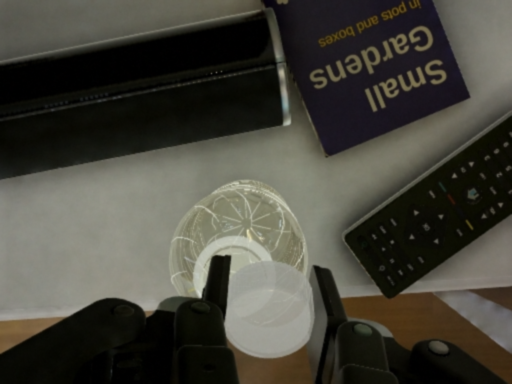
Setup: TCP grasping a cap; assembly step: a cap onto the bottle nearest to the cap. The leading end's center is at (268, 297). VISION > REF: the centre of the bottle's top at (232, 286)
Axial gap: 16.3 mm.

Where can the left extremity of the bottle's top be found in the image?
(198, 285)

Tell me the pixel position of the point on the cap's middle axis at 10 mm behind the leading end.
(268, 317)

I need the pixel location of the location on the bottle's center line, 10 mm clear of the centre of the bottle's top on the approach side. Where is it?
(230, 293)

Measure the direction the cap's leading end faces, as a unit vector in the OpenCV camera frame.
[0.01, -0.45, 0.89]

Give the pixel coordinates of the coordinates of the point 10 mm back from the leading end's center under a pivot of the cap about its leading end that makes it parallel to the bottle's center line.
(268, 305)

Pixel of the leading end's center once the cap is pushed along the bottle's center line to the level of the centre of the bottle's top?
(267, 285)

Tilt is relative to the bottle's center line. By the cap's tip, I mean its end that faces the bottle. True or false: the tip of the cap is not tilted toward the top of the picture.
False

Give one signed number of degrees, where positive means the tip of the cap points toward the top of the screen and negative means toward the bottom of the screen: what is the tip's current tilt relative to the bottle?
23

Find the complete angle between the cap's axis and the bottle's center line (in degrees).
23°
